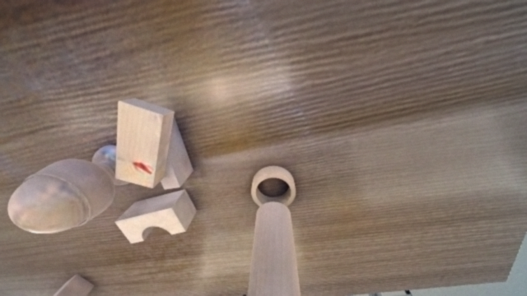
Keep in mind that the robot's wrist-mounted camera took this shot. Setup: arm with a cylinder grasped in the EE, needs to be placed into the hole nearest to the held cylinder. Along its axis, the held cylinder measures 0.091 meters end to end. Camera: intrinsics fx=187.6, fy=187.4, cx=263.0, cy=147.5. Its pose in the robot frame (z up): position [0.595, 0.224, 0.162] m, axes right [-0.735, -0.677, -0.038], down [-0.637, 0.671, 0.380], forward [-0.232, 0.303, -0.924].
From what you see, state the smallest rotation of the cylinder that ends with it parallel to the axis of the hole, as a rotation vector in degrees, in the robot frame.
[1, 0, 0]

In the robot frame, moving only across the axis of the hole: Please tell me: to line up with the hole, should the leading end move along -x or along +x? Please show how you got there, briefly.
Move right ≈ 0.2 mm, along [-0.71, -0.70, 0.00]
Move to the far side ≈ -13.5 mm, along [-0.70, 0.71, 0.00]
x: 0.2 × -0.71 + -13.5 × -0.7 = 9.3 mm
So: +x

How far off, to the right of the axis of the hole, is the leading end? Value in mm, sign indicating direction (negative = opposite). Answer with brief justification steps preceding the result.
Leading end at (273, 215), hole at (273, 192)
Gap along the axis ≈ 14.7 mm
Pushed straight in, it lands at (273, 204)
Its miss has a component of 0.2 px left
Scale that way ≈ 1.06 px/mm
Offset = 0.2 / 1.06 = 0.2 mm
So: -0.2

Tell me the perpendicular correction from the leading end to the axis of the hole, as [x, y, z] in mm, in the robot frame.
[9.3, -9.8, 0.0]

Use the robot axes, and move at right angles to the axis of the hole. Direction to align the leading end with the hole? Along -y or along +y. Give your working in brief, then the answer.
Move right ≈ 0.2 mm, along [-0.71, -0.70, 0.00]
Move to the far side ≈ -13.5 mm, along [-0.70, 0.71, 0.00]
y: 0.2 × -0.7 + -13.5 × 0.71 = -9.7 mm
So: -y

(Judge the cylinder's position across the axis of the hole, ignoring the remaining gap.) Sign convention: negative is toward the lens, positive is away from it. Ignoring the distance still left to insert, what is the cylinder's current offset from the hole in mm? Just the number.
13.5

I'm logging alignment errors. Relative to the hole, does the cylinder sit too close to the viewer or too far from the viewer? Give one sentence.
It sits too far from the viewer.

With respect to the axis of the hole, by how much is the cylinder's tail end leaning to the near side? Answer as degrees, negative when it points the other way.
-1

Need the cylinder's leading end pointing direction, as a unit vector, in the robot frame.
[0.01, -0.02, -1.00]

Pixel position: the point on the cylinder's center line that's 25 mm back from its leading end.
(273, 239)

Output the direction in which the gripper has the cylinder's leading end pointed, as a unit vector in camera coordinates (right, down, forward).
[0.05, -0.40, 0.92]

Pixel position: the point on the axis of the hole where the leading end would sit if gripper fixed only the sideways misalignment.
(273, 203)

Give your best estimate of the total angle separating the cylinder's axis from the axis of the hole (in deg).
1
